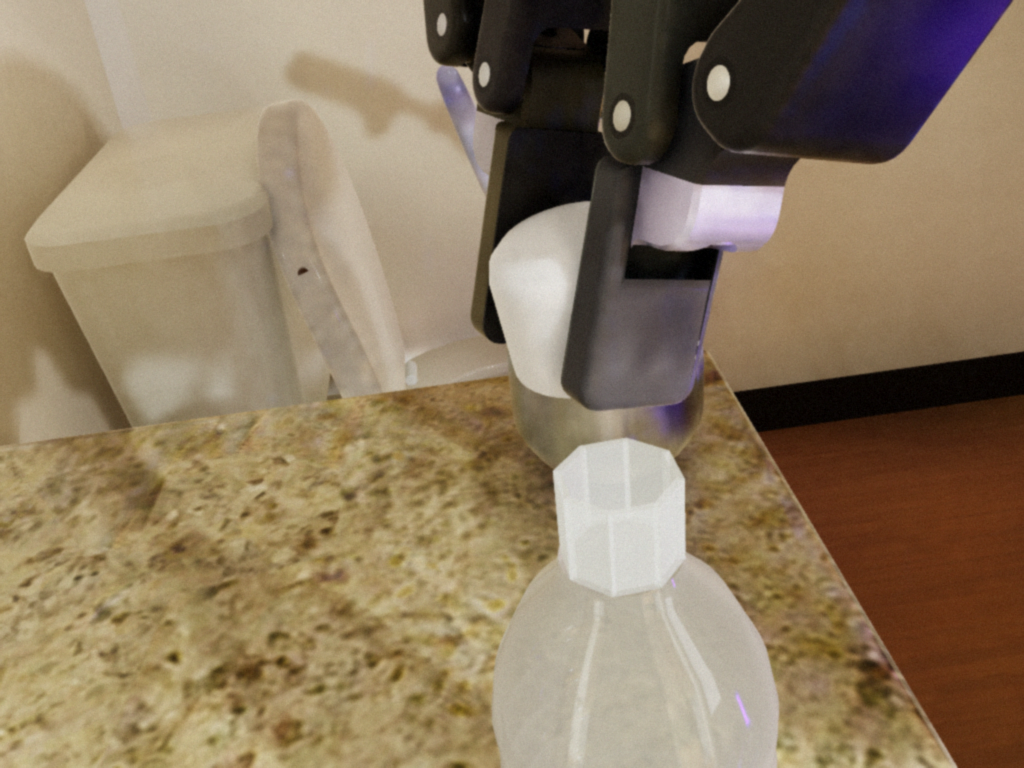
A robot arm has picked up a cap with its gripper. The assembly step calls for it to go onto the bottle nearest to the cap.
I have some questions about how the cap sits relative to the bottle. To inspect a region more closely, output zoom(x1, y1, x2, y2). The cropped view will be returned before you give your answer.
zoom(350, 60, 850, 560)
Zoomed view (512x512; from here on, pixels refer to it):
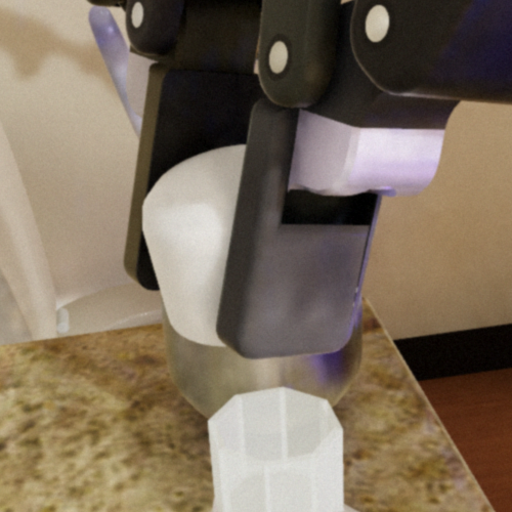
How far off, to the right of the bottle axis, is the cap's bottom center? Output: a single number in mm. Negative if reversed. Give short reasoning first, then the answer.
Bottom at [250, 296], bottle at [273, 424]
Gap along the axis ≈ 21.5 mm
Pushed straight on, it lands at [256, 401]
Its miss has a component of 15.7 px left
Scale that way ≈ 5.71 px/mm
Offset = 15.7 / 5.71 = 2.7 mm
Answer: -2.7
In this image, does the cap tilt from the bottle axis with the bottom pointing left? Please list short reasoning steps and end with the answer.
Bottom at [250, 296]
20 mm back along its center line: [224, 191]
If it were straight, that would be at [243, 185]
The difference has a component of 19.4 px left
At about 6.35 px/mm, that's 19.4 / 6.35 = 3.1 mm
Its top leans asin(3.1 / 20) = 9° that way, so its bottom points right
Answer: no
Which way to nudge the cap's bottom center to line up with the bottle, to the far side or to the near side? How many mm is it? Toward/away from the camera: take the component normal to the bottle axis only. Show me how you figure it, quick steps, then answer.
Bottom at [250, 296], bottle at [273, 424]
Gap along the axis ≈ 21.5 mm
Pushed straight on, it lands at [256, 401]
Its miss has a component of 23.4 px to the far side
Scale that way ≈ 3.29 px/mm
Offset = 23.4 / 3.29 = 7.1 mm
Answer: near side, 7.1 mm
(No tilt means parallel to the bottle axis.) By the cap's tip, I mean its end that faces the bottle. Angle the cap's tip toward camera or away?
toward
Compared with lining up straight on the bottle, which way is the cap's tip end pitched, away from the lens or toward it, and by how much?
Away from the lens, 4°
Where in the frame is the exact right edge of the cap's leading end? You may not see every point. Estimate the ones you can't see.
[335, 280]
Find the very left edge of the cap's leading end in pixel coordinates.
[167, 312]
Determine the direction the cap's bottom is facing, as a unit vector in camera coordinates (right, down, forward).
[0.25, 0.81, 0.54]
